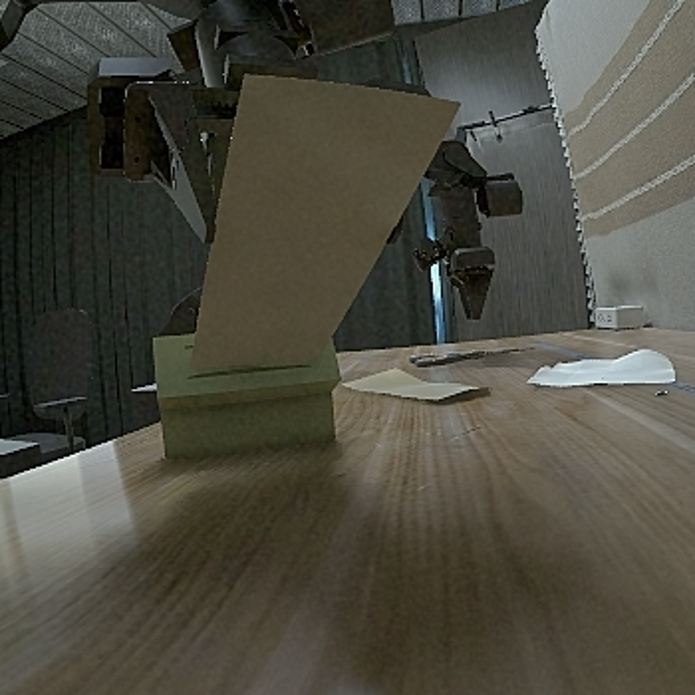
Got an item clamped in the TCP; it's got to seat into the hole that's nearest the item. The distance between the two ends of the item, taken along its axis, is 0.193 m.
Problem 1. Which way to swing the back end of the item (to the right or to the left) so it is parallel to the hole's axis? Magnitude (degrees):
Left, 3°
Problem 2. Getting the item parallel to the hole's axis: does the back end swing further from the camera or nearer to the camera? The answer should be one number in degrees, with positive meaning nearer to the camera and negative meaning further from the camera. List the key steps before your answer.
If it were straight, the item would be seen about 23° from end-on
It's seen about 30° from end-on
Its back end leans 30 - 23 = 7° further from the camera, so its leading end points nearer to the camera
Answer: 7
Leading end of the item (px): [254, 365]
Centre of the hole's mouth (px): [253, 370]
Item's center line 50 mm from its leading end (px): [272, 321]
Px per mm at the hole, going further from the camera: 1.5
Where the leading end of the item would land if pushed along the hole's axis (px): [253, 371]
